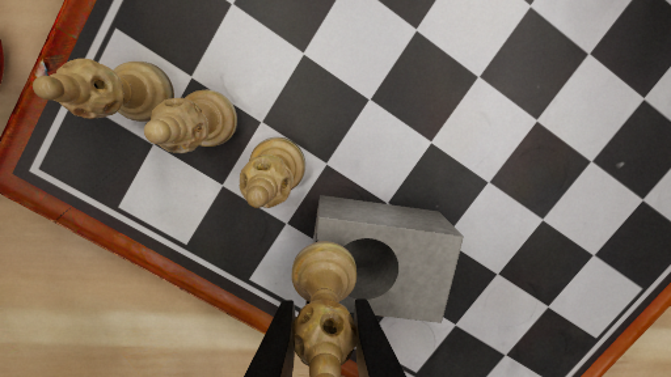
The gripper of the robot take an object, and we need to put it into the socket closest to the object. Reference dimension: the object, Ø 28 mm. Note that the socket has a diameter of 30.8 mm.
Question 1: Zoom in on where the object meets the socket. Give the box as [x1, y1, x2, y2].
[190, 137, 430, 377]
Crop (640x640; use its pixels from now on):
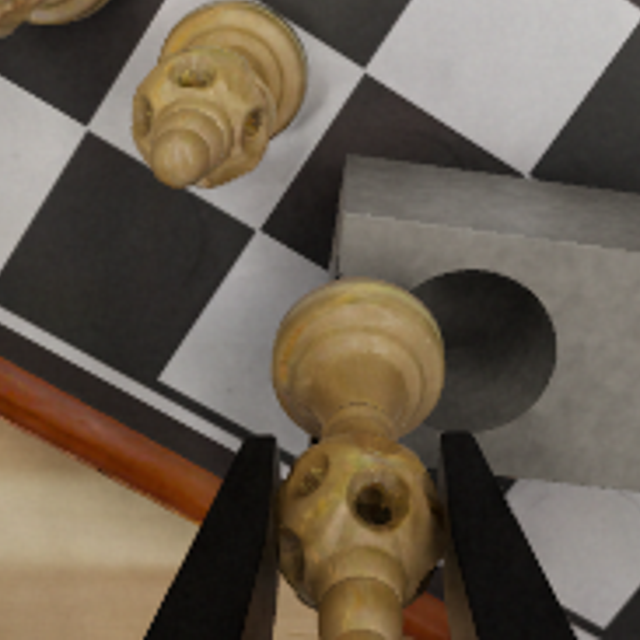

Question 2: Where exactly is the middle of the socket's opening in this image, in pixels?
(467, 353)

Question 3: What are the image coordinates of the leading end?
(358, 347)

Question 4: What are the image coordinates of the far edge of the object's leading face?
(368, 416)

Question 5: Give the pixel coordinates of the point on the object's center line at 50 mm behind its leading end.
(354, 573)

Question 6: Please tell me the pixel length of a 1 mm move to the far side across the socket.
5.3

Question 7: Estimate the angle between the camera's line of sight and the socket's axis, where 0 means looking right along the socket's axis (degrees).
27.7°

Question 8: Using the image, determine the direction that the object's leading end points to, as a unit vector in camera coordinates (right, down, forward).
[-0.02, -0.33, 0.95]

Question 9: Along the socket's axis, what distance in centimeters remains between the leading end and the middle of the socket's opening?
0.39 cm

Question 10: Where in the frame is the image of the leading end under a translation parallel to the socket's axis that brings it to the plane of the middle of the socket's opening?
(358, 336)

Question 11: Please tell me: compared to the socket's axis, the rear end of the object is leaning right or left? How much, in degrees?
Left, 1.3°

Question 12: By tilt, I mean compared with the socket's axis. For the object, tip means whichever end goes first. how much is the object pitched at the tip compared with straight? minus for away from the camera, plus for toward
+4.6°

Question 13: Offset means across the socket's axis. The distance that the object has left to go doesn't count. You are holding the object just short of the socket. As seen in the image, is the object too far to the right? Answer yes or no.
No

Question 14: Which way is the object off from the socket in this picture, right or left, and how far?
Left, 18.2 mm

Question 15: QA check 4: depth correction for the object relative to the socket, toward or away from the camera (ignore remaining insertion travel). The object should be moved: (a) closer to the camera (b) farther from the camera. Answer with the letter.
b

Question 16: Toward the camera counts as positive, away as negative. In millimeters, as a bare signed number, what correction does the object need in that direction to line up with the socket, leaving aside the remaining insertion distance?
-5.7
